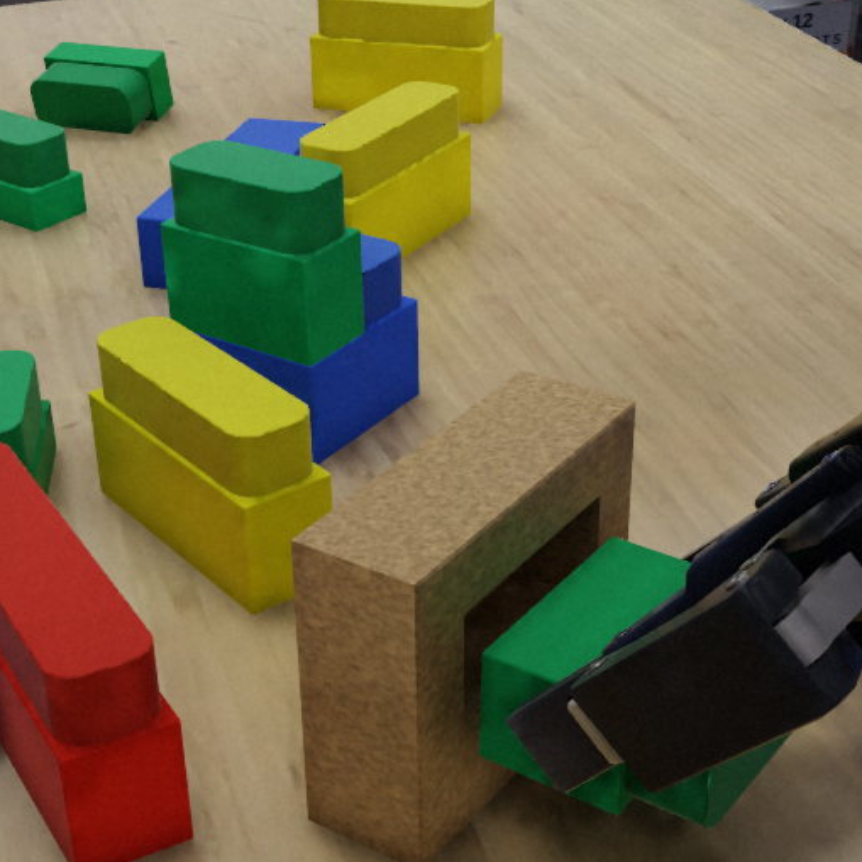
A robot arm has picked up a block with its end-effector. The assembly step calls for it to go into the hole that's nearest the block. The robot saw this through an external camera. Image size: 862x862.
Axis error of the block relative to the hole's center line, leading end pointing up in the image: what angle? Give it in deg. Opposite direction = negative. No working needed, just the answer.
0.9
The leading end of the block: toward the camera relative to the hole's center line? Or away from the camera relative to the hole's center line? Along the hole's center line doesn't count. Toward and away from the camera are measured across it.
away
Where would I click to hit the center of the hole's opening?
(534, 607)
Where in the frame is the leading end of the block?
(548, 642)
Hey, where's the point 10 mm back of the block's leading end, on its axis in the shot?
(583, 656)
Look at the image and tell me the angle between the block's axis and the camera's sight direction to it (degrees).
66.8°
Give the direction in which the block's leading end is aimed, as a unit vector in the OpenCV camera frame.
[-0.80, -0.30, 0.52]
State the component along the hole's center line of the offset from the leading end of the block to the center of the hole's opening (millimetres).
5.2 mm
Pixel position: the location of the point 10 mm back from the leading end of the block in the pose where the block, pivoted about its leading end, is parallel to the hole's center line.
(583, 655)
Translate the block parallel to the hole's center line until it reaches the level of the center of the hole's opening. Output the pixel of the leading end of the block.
(530, 636)
